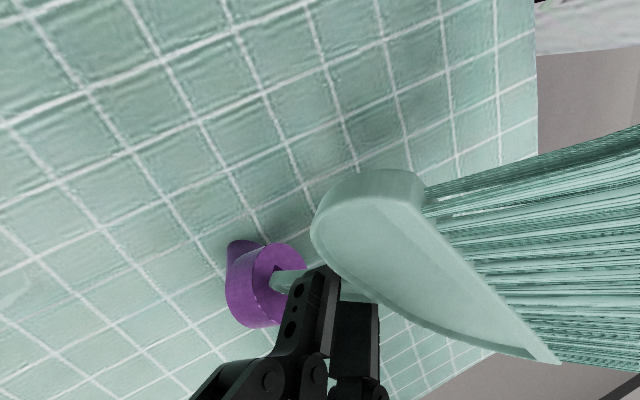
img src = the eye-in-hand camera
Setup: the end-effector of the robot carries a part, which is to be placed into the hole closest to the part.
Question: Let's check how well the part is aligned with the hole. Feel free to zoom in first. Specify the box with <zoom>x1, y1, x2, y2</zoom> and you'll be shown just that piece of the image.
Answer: <zoom>230, 240, 330, 340</zoom>
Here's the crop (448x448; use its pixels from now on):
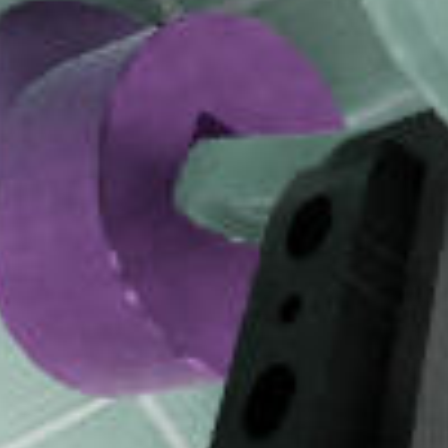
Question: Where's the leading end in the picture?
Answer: x=204, y=196
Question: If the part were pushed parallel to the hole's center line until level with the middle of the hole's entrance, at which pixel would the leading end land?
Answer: x=199, y=197
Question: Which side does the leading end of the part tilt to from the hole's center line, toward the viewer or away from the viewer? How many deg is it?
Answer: Away, 13 degrees
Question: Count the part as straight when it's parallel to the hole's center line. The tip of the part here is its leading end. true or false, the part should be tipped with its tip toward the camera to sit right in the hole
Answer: true
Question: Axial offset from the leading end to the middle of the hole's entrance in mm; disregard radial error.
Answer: 1.2 mm
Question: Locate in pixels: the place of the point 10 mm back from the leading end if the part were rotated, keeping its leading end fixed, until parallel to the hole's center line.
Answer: x=252, y=183
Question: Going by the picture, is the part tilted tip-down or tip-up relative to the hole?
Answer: tip-up
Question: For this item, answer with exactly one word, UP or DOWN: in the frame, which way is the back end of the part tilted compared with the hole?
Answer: DOWN
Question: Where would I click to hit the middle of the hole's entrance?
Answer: x=244, y=183
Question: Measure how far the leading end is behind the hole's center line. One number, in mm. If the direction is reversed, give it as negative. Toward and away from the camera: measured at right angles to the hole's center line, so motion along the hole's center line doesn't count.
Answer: -9.7
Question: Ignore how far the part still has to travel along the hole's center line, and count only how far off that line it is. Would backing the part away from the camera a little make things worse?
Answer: No
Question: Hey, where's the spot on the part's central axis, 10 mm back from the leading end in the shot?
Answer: x=241, y=195
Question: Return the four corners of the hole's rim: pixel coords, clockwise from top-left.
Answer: x=201, y=107, x=306, y=183, x=287, y=260, x=176, y=184
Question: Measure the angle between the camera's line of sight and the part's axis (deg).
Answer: 31 degrees
